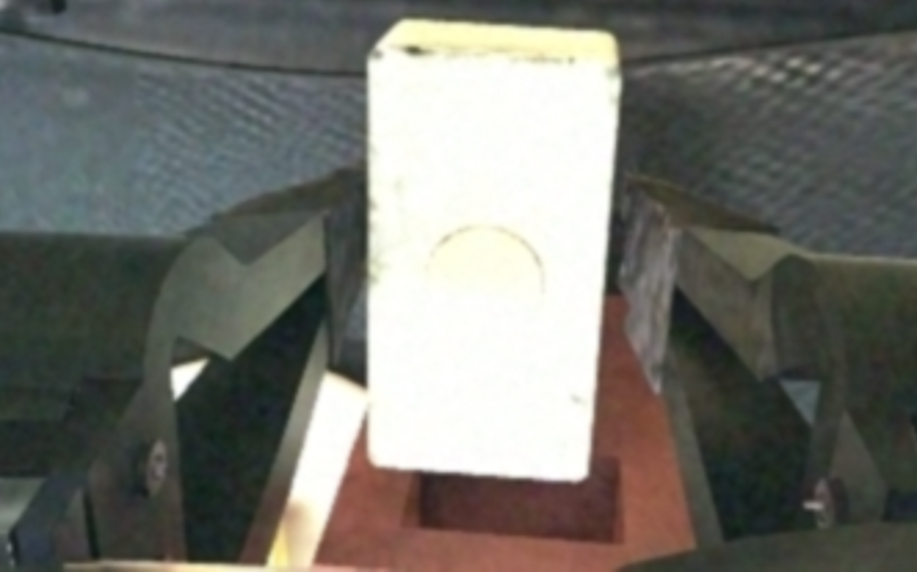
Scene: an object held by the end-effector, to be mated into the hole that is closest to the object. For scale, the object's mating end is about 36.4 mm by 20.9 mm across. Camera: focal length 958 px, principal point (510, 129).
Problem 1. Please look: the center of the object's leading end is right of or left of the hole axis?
Left
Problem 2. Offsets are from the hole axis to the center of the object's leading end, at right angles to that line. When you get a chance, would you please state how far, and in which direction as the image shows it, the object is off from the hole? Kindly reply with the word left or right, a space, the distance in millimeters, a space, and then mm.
left 6.1 mm
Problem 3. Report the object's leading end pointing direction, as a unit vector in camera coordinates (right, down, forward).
[-0.03, 0.95, 0.30]
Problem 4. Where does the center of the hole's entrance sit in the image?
(516, 490)
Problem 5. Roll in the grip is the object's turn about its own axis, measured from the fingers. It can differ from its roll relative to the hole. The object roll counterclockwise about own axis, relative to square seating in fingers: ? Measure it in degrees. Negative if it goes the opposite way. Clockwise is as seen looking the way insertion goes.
-4.5
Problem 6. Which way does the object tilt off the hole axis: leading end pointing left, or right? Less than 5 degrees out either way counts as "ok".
ok
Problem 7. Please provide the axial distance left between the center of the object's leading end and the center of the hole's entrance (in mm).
12.4 mm
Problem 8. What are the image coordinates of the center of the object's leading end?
(483, 437)
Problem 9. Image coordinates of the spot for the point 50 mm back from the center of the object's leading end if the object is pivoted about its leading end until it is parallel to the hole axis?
(492, 168)
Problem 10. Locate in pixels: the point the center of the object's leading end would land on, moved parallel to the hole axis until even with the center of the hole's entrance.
(481, 496)
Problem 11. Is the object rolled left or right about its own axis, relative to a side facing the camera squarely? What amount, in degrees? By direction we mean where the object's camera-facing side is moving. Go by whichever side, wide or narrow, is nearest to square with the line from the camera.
Left, 5.0 degrees
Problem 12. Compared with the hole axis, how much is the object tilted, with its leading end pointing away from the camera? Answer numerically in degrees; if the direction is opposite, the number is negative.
-2.0
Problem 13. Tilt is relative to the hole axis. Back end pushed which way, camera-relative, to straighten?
Toward the camera.
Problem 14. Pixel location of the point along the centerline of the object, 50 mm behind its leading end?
(490, 164)
